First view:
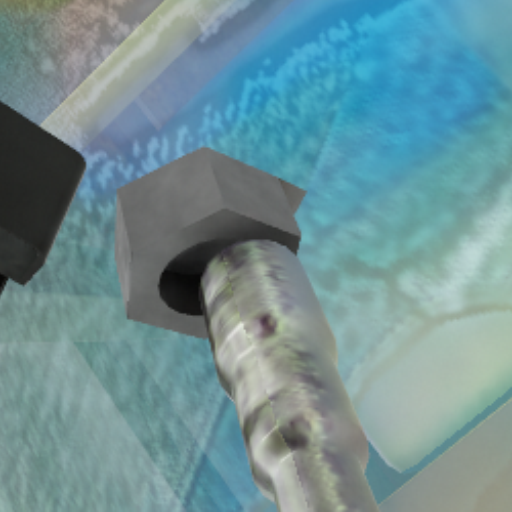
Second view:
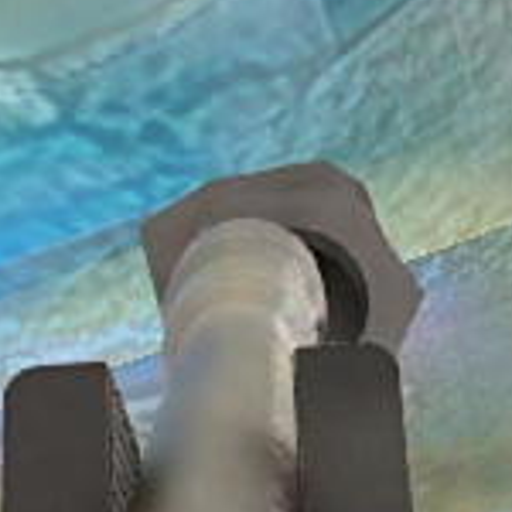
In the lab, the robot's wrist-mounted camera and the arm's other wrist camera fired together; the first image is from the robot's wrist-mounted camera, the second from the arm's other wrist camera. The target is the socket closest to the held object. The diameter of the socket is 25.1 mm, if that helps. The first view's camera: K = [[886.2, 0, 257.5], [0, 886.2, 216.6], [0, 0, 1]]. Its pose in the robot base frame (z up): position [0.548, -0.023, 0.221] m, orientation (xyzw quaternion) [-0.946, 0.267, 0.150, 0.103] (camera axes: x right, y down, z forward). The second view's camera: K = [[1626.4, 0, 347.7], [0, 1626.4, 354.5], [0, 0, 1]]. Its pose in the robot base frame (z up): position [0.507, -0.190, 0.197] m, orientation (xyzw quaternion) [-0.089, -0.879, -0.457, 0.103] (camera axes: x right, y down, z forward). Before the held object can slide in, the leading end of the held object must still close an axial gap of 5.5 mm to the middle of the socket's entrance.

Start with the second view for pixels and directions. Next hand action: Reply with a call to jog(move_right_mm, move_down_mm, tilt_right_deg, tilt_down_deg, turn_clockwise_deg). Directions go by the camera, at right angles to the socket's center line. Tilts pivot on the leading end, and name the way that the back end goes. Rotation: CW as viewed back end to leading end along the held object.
jog(7.5, 0.9, 1, -18, 0)
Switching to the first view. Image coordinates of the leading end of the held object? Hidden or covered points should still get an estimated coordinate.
(252, 286)
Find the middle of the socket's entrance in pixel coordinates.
(214, 278)
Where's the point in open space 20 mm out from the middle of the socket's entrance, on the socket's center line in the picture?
(235, 348)
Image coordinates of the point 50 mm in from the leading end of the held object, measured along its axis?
(301, 436)
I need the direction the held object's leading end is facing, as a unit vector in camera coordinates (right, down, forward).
[-0.17, -0.45, 0.88]
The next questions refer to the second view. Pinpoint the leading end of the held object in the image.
(247, 291)
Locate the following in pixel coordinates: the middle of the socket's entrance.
(293, 302)
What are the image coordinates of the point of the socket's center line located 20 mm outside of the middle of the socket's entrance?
(297, 281)
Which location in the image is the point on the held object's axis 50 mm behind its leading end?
(241, 348)
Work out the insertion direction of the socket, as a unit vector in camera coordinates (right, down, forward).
[-0.07, 0.13, 0.99]
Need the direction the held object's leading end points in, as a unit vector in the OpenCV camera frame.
[-0.04, -0.19, 0.98]
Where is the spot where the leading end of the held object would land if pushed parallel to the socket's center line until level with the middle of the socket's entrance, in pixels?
(247, 296)
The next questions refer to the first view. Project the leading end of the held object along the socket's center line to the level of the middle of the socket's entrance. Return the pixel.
(246, 268)
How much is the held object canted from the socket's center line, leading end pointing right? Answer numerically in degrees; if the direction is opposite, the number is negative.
+1
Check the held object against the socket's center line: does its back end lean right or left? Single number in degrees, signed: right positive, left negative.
-1
